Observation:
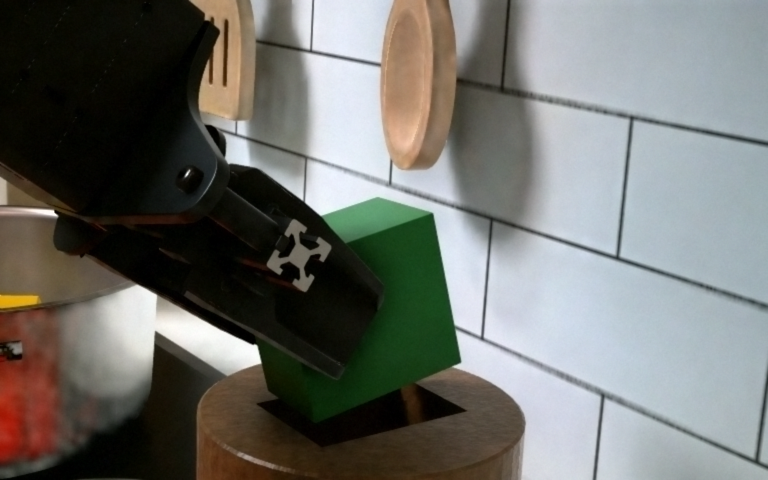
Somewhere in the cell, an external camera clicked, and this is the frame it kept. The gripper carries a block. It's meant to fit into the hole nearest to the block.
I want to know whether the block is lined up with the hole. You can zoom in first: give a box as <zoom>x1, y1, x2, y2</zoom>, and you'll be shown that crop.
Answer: <zoom>230, 120, 590, 480</zoom>
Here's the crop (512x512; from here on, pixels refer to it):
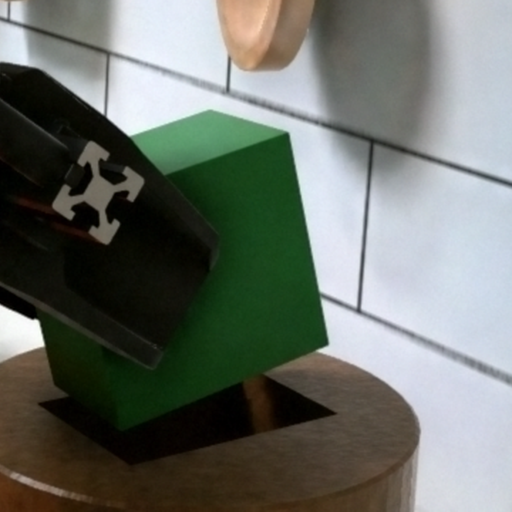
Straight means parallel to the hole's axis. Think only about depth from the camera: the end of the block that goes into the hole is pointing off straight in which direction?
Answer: Away from the camera
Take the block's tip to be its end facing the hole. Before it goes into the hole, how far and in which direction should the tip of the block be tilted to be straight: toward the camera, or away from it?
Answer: 3° toward the camera
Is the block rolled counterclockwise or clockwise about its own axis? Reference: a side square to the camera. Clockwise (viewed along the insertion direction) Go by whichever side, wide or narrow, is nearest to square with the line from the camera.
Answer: Counterclockwise
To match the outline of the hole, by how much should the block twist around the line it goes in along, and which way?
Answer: Anticlockwise, 7°.
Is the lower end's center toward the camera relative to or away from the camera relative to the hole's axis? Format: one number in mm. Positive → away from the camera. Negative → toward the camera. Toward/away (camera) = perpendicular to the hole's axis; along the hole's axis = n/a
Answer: 0
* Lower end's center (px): (190, 365)
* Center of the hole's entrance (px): (187, 408)
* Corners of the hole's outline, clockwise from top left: (36, 403), (236, 360), (338, 413), (130, 465)
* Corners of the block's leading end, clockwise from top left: (53, 385), (250, 307), (330, 345), (121, 432)
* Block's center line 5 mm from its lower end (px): (184, 338)
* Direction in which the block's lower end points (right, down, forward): [0.19, 0.94, 0.29]
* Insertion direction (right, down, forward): [-0.04, 0.97, 0.25]
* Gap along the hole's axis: 7 mm
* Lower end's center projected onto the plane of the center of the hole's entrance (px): (188, 407)
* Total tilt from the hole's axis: 14°
